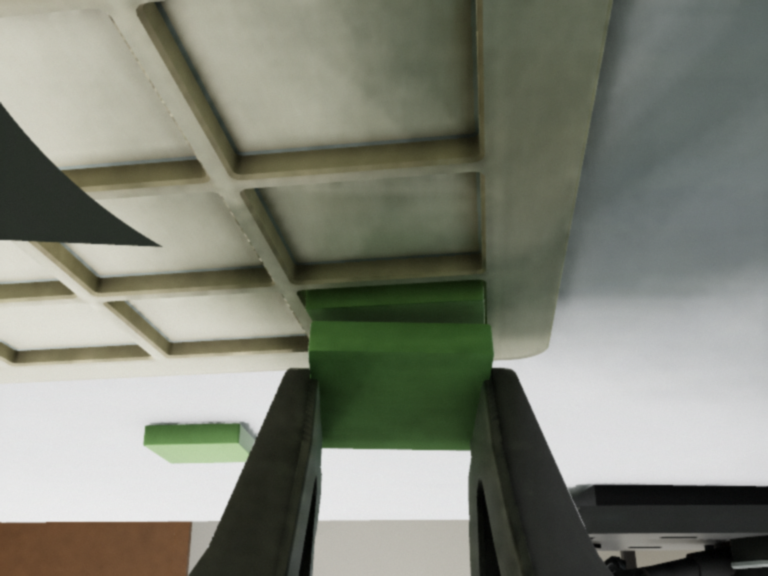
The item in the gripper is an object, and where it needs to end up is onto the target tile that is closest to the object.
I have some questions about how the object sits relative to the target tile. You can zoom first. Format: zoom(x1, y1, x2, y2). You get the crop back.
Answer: zoom(160, 130, 530, 500)
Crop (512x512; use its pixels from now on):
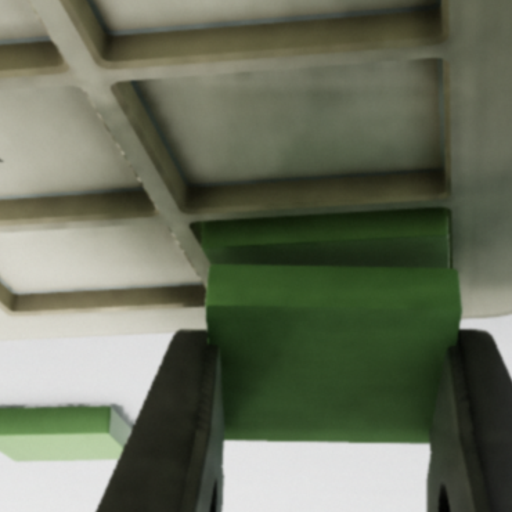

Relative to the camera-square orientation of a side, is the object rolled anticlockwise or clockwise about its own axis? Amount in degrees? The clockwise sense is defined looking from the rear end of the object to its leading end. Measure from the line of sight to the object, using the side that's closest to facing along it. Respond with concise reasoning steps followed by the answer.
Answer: Across its leading end, its midline runs from [213, 337] to [445, 341]
Square to the camera, that would run from [214, 339] to [446, 339]
So it's rolled about 2° clockwise
Answer: clockwise, 2°

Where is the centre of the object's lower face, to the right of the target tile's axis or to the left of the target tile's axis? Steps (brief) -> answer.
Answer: Leading end at [329, 339], target tile at [335, 283]
Gap along the axis ≈ 6.4 mm
Pushed straight on, it lands at [328, 283]
Its miss has a component of 6.9 px to the left
Scale that way ≈ 9.07 px/mm
Offset = 6.9 / 9.07 = 0.8 mm
Answer: left

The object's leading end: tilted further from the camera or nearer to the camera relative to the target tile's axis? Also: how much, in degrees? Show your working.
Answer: If it were straight, the object would be seen about 73° from end-on
It's seen about 54° from end-on
Its rear end leans 73 - 54 = 19° nearer to the camera, so its leading end points further from the camera
Answer: further, 19°

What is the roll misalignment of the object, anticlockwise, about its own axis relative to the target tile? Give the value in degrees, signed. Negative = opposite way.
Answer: -8

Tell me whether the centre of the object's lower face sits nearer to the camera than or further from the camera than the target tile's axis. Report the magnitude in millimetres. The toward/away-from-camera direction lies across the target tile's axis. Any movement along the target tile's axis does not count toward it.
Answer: nearer, 0.1 mm

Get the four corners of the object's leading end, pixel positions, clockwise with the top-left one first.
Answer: [208, 262], [459, 267], [434, 405], [218, 401]

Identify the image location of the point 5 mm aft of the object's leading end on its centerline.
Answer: [330, 378]

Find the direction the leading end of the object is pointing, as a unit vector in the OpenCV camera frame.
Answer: [0.01, -0.74, 0.67]

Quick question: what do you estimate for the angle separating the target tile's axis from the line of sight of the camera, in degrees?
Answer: 70°

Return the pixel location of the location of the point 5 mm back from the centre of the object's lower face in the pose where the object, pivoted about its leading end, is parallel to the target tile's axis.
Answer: [330, 384]
